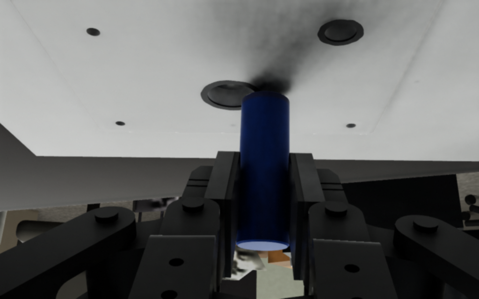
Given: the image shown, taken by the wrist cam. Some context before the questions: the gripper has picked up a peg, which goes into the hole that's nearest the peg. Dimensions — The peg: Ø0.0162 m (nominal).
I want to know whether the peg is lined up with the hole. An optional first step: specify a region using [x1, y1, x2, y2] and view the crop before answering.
[120, 39, 380, 299]
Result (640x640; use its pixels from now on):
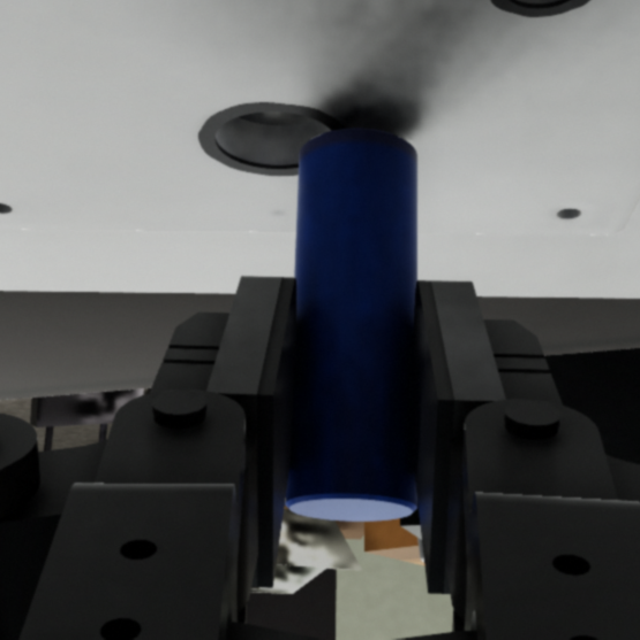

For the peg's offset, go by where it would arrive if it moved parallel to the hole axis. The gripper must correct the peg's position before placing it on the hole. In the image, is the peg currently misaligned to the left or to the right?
To the right

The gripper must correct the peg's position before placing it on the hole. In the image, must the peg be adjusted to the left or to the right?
To the left

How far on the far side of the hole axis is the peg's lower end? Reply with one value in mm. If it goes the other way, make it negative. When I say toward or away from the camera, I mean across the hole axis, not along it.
-4.0

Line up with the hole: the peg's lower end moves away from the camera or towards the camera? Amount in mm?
4.0 mm away

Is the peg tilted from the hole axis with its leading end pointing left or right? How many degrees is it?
1° right

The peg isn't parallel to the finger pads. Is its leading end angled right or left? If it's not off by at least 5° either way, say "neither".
neither

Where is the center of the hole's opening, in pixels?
(275, 141)

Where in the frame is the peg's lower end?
(358, 153)

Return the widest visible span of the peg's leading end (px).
118

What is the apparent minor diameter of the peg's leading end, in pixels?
53

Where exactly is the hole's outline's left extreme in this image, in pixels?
(214, 140)

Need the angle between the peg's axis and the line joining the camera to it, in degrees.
63

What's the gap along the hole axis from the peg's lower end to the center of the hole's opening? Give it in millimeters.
3.8 mm

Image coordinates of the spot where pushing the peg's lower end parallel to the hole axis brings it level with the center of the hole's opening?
(358, 129)

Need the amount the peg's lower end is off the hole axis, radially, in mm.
12.2
